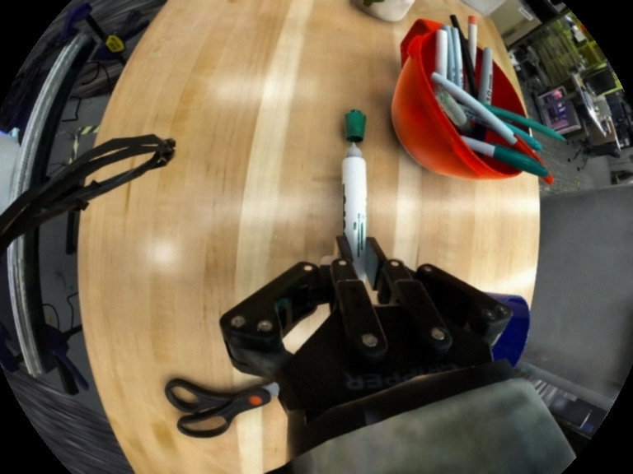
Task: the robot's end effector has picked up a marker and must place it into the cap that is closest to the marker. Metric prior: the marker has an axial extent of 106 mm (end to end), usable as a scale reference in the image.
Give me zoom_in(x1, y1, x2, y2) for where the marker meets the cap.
zoom_in(310, 90, 410, 190)
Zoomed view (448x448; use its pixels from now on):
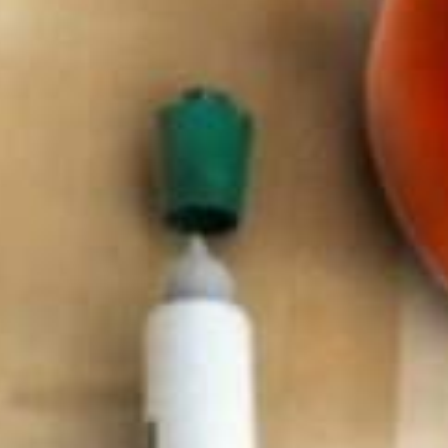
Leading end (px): (196, 236)
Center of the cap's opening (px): (201, 220)
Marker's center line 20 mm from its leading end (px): (198, 343)
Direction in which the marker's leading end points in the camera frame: [0.02, -1.00, 0.04]
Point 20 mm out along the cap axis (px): (199, 318)
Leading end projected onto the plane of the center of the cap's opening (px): (197, 187)
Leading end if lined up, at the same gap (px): (200, 267)

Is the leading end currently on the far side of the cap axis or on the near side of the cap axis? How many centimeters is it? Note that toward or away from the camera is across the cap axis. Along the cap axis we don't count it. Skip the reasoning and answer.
1.43 cm to the near side

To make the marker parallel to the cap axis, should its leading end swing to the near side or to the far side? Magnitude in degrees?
2 degrees to the near side
